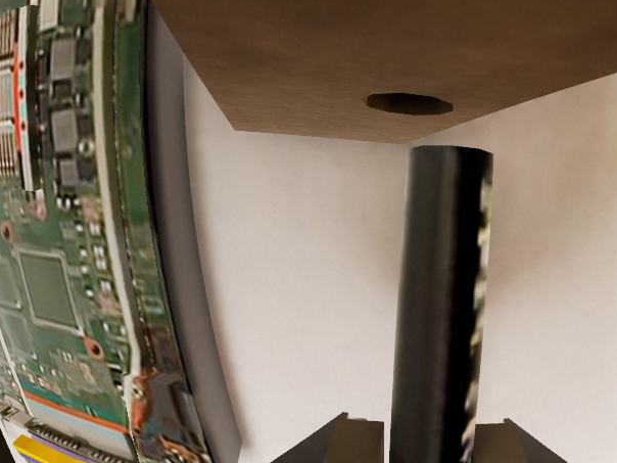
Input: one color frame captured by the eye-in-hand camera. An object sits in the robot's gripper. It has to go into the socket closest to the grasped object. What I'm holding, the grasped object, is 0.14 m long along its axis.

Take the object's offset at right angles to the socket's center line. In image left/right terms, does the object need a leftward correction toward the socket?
Yes

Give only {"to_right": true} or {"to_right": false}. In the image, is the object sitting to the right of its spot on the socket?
{"to_right": true}
